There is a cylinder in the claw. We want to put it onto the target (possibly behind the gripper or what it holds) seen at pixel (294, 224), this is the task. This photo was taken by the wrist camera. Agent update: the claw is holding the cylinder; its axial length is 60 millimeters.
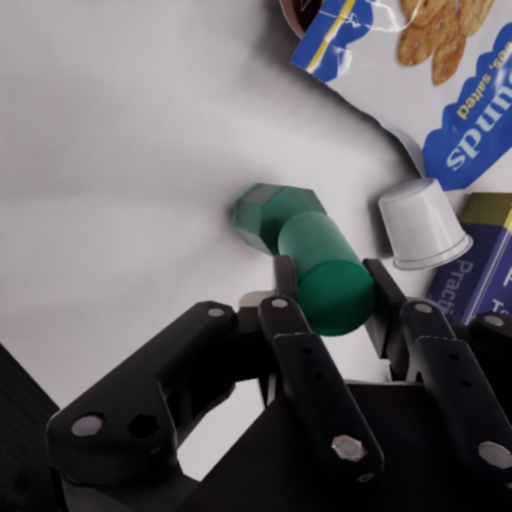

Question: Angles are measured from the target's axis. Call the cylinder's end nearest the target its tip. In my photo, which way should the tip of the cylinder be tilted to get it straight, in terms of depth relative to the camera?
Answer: Toward the camera
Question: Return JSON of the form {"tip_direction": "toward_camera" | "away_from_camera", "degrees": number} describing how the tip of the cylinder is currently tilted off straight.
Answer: {"tip_direction": "away_from_camera", "degrees": 19}
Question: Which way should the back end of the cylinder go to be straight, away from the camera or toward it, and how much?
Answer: Away from the camera, 19 degrees.
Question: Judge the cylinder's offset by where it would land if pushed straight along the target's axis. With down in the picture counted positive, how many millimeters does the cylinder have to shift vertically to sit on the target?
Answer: -5.7 mm
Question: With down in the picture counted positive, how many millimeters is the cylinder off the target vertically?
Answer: 5.7 mm
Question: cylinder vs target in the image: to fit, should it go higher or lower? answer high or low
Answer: high
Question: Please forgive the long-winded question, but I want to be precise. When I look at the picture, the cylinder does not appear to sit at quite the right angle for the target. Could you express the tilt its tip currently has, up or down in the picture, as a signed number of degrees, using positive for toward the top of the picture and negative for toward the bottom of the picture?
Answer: +14°
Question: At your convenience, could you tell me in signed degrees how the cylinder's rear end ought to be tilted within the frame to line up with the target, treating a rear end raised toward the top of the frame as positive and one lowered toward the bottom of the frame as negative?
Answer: +14°
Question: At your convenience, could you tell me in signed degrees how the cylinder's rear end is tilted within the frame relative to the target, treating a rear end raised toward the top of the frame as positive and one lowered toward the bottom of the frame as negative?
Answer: -14°
